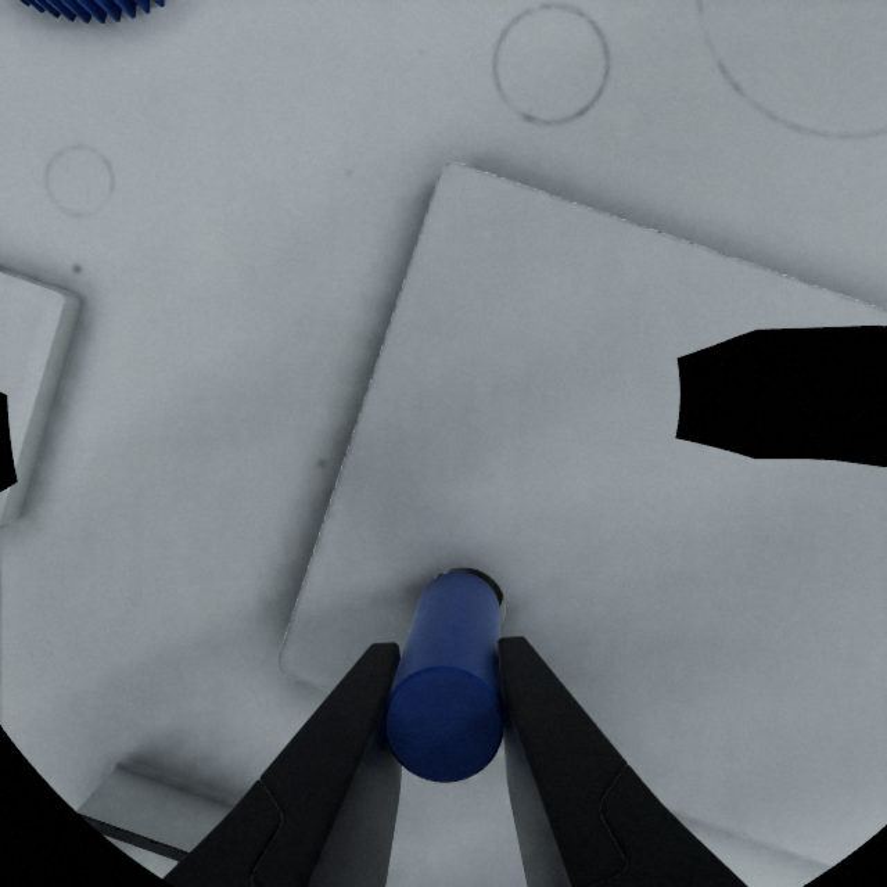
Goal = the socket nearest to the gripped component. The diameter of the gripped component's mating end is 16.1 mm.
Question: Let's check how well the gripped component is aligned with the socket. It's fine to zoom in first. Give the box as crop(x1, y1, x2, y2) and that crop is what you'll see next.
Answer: crop(340, 520, 590, 770)
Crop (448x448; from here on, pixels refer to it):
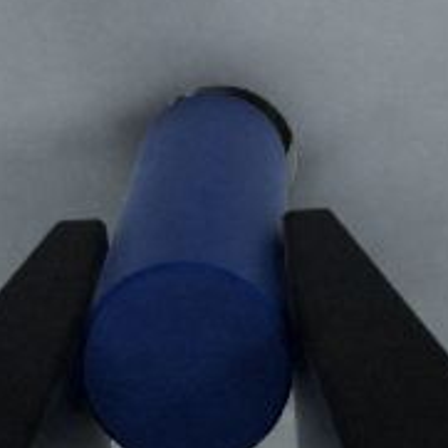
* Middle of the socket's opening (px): (220, 161)
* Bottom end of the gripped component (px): (212, 163)
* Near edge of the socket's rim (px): (225, 86)
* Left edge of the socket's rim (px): (144, 155)
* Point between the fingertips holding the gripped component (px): (181, 264)
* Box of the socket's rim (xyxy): [144, 87, 296, 234]
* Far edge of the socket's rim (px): (215, 235)
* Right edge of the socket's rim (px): (297, 167)
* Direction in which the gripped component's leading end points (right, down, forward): [0.05, -0.09, 0.99]
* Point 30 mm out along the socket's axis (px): (215, 261)
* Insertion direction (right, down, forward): [0.04, -0.09, 1.00]
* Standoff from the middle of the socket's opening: 2.4 mm
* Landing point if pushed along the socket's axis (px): (213, 156)
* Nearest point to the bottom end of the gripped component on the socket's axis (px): (220, 167)
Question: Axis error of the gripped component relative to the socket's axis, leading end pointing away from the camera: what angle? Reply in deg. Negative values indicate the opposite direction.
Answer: -0.1
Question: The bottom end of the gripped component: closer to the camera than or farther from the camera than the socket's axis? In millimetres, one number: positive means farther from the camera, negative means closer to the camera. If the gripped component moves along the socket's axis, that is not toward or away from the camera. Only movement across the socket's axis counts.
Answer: -0.4
